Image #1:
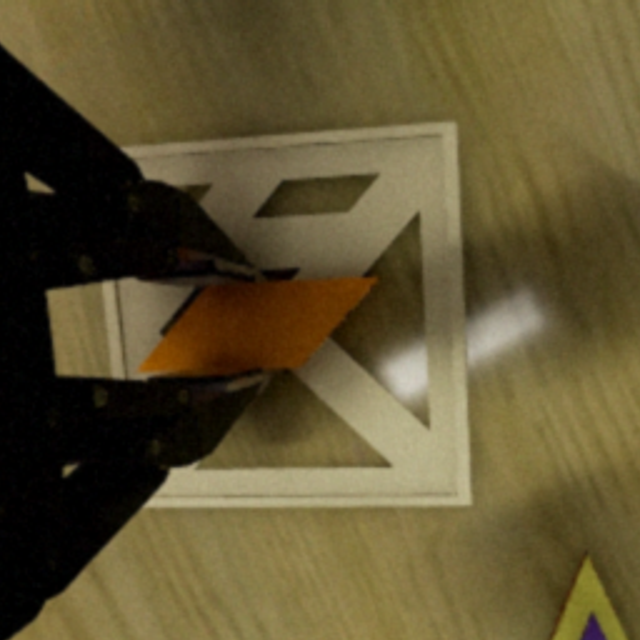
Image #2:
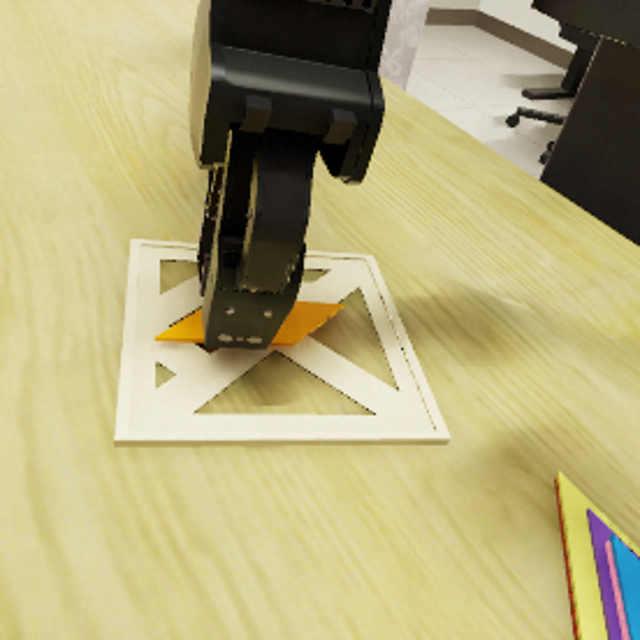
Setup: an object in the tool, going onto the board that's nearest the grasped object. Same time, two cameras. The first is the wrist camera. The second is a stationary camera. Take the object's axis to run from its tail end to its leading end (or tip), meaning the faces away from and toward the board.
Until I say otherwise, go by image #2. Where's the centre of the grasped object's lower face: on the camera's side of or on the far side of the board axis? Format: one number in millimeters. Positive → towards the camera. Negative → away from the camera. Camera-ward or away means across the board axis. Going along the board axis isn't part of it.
0.9

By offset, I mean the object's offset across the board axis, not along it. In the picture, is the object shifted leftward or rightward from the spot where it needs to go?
It's shifted leftward.

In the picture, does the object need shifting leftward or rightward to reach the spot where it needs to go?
It needs shifting rightward.

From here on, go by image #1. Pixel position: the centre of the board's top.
[281, 327]

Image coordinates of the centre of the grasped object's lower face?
[256, 325]

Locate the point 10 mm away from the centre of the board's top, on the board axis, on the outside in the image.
[267, 328]

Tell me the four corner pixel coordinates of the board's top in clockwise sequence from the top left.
[104, 160], [443, 134], [458, 494], [139, 496]

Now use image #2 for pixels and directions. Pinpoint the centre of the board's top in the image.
[271, 329]

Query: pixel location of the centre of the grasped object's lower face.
[256, 322]

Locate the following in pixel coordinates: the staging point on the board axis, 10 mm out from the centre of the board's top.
[275, 312]

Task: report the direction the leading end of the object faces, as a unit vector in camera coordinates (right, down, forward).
[-0.19, 0.78, 0.59]

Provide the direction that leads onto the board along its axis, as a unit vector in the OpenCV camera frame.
[-0.19, 0.79, 0.58]

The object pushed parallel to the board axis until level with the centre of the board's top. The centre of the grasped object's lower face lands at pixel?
[255, 327]

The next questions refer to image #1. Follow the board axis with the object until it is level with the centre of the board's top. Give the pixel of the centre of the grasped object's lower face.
[261, 325]
